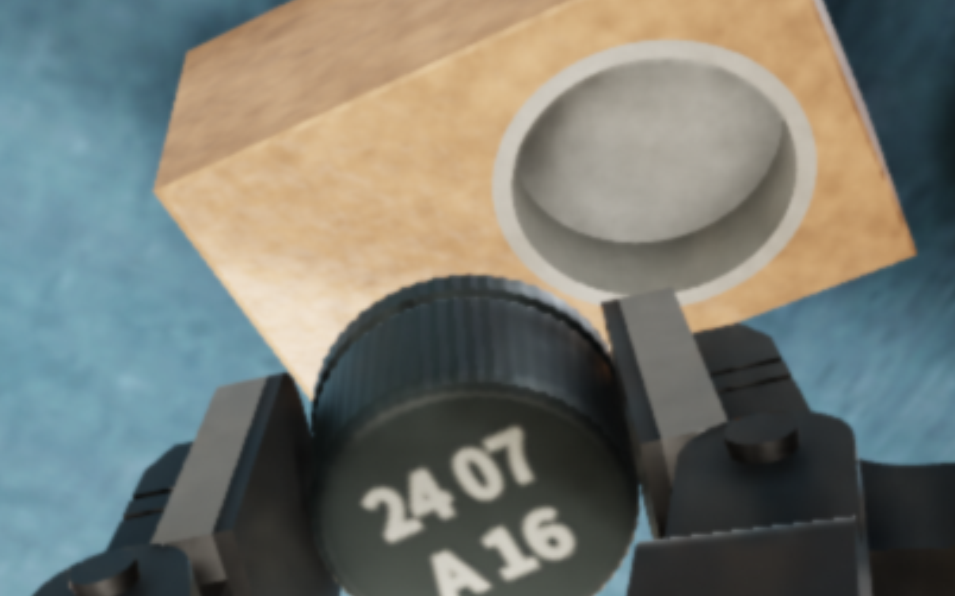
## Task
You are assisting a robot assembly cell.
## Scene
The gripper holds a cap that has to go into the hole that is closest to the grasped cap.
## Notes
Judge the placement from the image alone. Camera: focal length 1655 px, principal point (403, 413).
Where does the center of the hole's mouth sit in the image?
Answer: (653, 183)

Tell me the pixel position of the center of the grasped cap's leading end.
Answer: (467, 411)

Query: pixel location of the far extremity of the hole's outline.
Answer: (657, 295)

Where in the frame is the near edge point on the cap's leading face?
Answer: (449, 273)

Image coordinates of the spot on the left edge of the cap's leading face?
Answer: (313, 428)

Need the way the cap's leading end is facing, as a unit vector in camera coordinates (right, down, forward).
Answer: [0.00, -0.53, 0.85]

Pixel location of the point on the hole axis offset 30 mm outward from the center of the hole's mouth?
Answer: (678, 346)

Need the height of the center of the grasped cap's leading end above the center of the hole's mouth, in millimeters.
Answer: 39.8 mm

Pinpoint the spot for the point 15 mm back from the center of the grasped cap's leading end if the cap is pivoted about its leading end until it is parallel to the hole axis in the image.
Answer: (468, 518)

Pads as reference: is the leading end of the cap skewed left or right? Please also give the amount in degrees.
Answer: 0 deg

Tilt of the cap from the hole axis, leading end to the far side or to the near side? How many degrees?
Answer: Far side, 9 deg

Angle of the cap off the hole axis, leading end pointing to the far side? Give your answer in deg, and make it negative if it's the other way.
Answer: 9

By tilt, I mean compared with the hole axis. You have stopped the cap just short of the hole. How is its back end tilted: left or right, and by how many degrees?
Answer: Right, 3°

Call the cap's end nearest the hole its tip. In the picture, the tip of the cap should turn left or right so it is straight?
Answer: right
